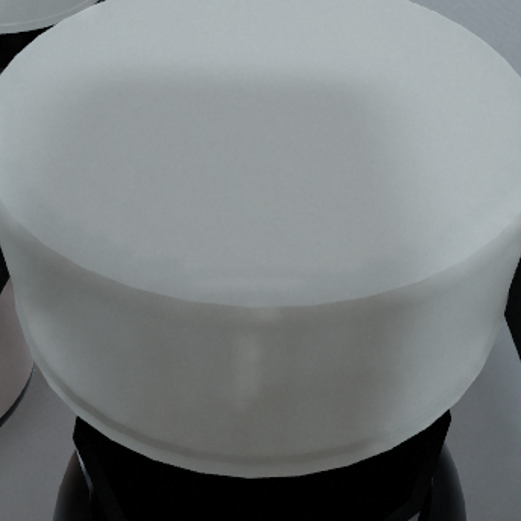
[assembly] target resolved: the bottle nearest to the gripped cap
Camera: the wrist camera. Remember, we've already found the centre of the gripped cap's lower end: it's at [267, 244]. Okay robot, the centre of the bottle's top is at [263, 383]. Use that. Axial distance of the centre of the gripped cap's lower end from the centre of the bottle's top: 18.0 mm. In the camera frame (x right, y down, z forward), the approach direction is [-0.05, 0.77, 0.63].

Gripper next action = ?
Shift the gripped cap 4.7 mm towards the camera. Then push it straight on.

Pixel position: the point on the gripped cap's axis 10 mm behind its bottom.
[268, 170]

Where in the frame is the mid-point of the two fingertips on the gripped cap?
[270, 145]

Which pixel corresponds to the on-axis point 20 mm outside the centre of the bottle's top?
[265, 265]

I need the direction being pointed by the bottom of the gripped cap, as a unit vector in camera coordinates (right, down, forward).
[-0.05, 0.77, 0.64]

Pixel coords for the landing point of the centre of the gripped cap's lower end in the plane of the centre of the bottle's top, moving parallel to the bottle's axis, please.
[265, 348]

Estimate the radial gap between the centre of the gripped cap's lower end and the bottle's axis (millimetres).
4.7

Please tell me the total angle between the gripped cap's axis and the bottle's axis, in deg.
0
